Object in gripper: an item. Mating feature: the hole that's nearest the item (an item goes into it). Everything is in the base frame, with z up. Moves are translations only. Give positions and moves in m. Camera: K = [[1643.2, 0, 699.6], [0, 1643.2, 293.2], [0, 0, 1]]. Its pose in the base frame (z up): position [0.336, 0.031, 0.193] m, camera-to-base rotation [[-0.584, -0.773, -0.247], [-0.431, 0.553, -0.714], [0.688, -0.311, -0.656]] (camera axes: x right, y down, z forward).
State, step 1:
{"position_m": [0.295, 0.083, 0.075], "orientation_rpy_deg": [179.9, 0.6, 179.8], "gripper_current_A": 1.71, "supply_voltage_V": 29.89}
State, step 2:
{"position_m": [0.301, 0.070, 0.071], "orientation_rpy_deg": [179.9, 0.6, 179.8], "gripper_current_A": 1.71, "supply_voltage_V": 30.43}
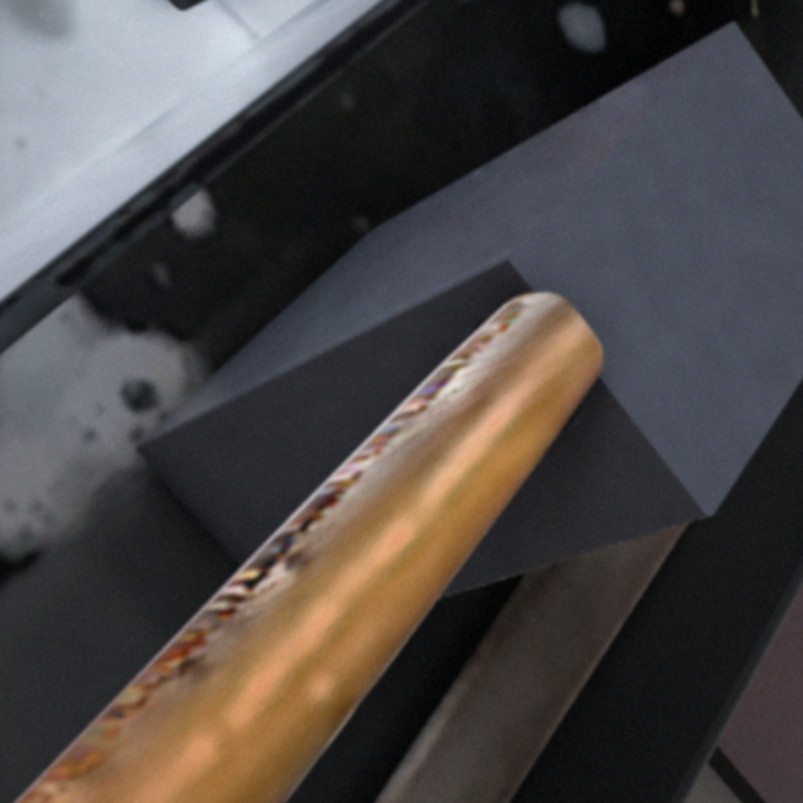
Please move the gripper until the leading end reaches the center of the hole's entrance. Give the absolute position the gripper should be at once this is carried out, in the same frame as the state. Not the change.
[0.298, 0.070, 0.062]
